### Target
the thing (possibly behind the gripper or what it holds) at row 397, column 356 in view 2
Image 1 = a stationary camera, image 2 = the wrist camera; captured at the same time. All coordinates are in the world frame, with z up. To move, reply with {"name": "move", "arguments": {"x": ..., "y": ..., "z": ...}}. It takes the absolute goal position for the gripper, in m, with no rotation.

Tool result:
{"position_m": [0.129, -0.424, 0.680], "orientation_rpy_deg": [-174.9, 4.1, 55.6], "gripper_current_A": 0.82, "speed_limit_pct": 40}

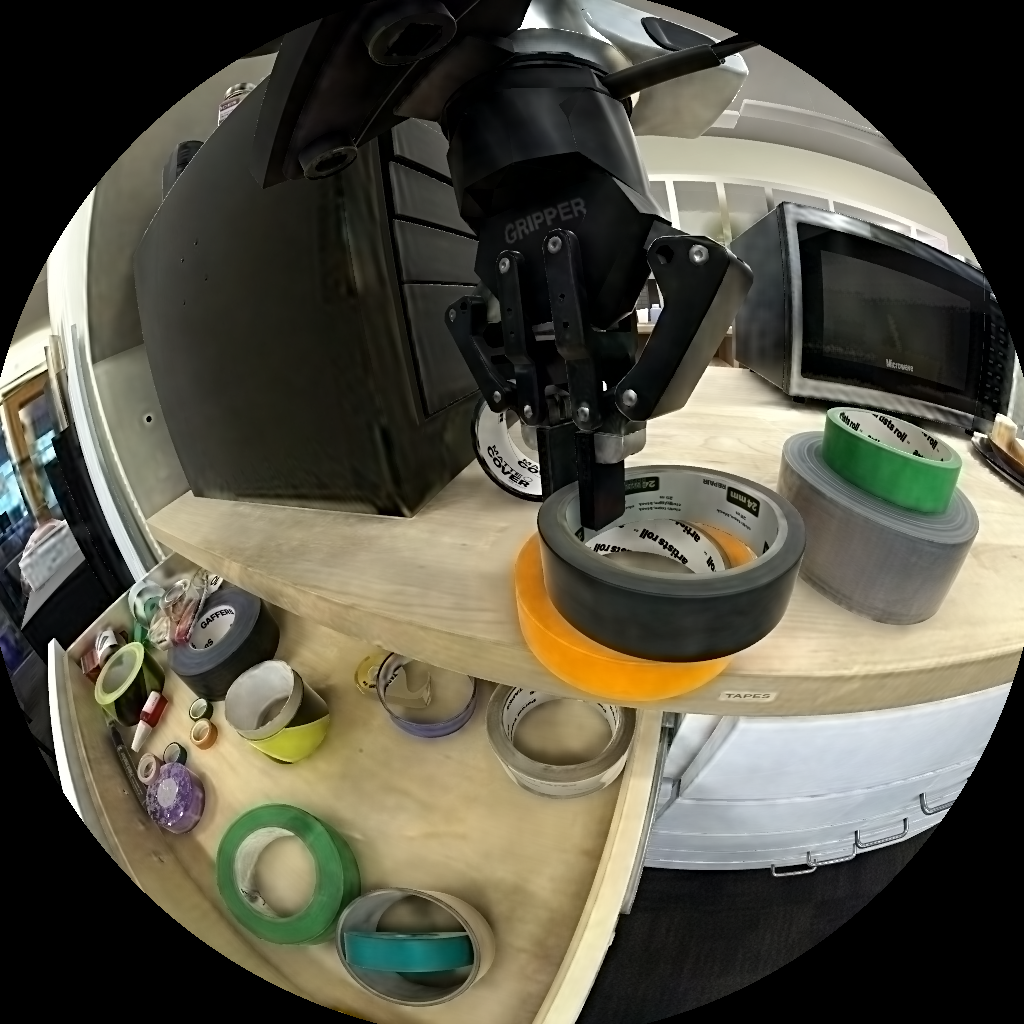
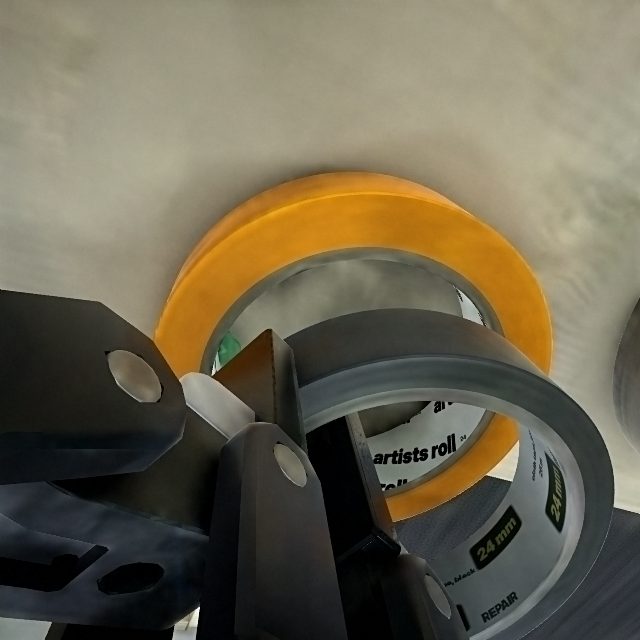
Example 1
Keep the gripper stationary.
{"name": "move", "arguments": {"x": 0.129, "y": -0.424, "z": 0.680}}
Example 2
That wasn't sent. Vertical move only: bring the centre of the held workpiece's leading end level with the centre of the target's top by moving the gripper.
{"name": "move", "arguments": {"x": 0.129, "y": -0.424, "z": 0.671}}
